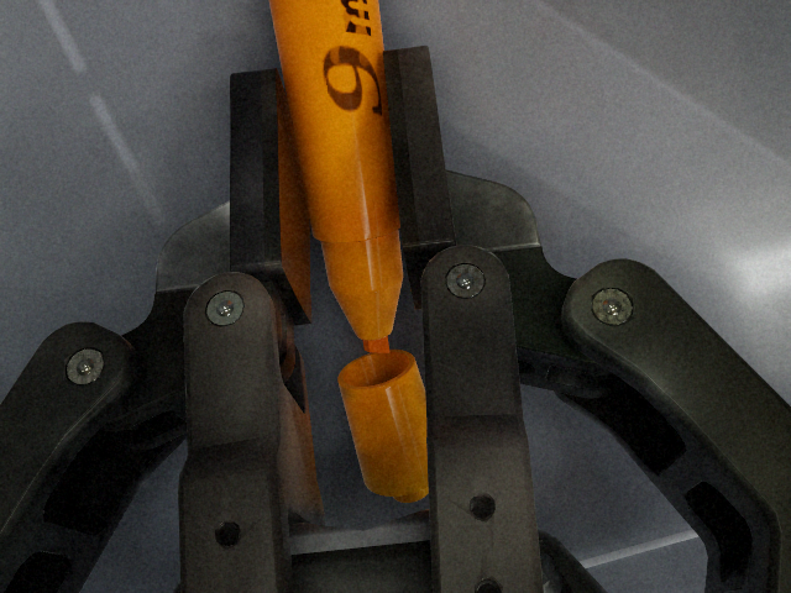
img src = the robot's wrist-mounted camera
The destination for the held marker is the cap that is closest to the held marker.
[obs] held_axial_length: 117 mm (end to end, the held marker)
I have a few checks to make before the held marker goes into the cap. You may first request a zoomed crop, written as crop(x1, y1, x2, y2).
crop(280, 220, 500, 440)
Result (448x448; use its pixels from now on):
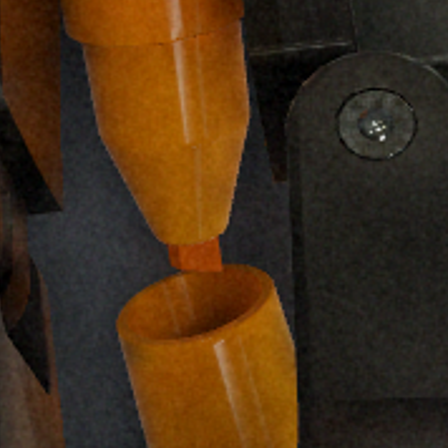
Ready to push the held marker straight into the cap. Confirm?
No. Swing the held marker's tail end 7.0° left, pivoting on its leading end. Shift the held marker 3.3 mm to the far side. Then push it straight in.
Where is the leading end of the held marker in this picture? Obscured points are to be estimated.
[202, 275]
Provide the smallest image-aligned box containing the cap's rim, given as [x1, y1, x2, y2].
[127, 268, 262, 339]
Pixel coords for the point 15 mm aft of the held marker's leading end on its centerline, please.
[180, 129]
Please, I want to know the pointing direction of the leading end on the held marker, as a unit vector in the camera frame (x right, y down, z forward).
[0.13, 0.92, 0.37]
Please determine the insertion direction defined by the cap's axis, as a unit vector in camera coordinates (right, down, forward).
[0.25, 0.90, 0.37]
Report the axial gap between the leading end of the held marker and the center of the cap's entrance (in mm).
4.1
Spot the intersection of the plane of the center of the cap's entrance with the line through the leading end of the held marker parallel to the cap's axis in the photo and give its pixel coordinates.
[213, 312]
